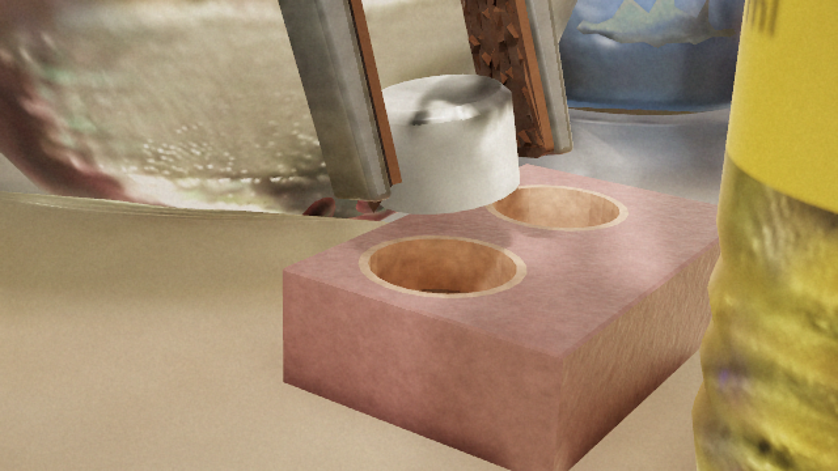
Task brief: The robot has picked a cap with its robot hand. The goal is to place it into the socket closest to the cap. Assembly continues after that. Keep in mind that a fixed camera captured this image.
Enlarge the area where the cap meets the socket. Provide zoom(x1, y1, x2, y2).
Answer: zoom(300, 40, 650, 390)
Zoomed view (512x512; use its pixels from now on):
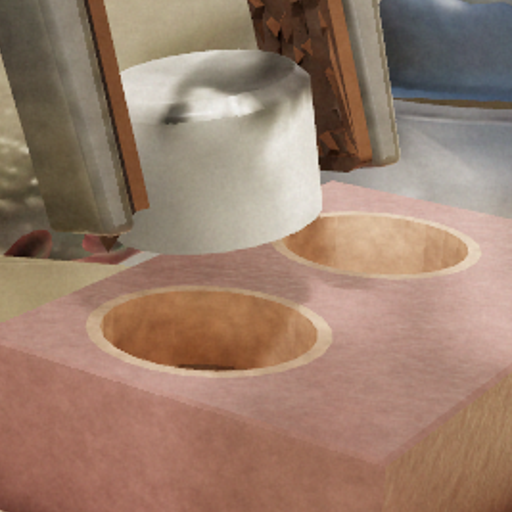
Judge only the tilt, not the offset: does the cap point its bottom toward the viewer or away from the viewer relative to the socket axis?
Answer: away
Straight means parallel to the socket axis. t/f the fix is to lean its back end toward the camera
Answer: false
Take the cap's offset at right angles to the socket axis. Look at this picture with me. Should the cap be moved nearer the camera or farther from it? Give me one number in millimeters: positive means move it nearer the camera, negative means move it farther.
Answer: +3.4 mm
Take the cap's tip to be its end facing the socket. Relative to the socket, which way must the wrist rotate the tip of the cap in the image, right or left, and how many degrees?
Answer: Left, 9 degrees
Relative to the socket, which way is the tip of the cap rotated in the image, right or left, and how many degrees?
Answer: Right, 9 degrees
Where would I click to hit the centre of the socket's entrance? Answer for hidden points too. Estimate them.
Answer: (209, 328)
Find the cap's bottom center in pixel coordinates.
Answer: (215, 214)
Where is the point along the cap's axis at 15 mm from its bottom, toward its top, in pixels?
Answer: (202, 111)
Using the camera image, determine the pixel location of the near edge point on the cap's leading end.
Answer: (214, 253)
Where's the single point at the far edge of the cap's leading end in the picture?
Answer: (216, 179)
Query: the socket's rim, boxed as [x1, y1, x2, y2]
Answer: [99, 290, 317, 371]
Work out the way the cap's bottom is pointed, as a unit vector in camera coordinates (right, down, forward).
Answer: [0.12, 0.92, 0.38]
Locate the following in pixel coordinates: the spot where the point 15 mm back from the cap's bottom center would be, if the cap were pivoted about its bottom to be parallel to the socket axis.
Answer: (220, 109)
